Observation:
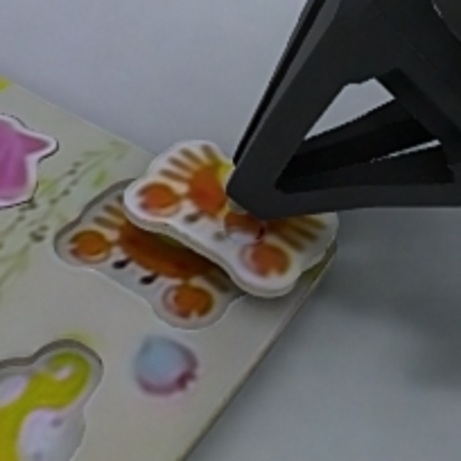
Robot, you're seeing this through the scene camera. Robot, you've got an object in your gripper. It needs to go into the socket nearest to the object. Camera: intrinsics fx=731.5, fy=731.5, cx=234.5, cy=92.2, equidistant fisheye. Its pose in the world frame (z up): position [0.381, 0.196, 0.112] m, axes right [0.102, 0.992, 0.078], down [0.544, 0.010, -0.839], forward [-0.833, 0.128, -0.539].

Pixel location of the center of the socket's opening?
(161, 247)

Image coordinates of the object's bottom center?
(230, 216)

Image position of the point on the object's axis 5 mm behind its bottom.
(233, 204)

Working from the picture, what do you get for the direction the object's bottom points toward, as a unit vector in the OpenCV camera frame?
[-0.17, 0.81, 0.56]

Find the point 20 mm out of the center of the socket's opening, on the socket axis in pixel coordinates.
(163, 195)

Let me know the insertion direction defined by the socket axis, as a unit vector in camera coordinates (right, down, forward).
[-0.08, 0.84, 0.54]

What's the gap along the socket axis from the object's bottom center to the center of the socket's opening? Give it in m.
0.0072 m

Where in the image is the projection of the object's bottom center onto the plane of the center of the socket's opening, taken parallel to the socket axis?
(228, 233)

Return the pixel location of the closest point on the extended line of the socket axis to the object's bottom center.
(162, 229)

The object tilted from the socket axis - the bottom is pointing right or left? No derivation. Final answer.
Left

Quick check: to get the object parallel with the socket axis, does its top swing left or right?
Left

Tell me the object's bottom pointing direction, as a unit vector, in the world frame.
[-0.05, -0.09, -0.99]

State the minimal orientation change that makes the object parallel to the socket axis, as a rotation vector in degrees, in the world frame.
[5, -3, 0]

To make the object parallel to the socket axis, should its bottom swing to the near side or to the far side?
Near side

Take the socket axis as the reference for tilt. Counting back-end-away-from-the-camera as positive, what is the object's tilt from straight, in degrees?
-2 degrees

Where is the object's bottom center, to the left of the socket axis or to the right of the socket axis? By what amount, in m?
0.0193 m right

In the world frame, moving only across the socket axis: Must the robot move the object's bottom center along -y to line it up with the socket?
Yes

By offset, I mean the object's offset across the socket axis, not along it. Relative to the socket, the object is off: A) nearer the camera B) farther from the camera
B
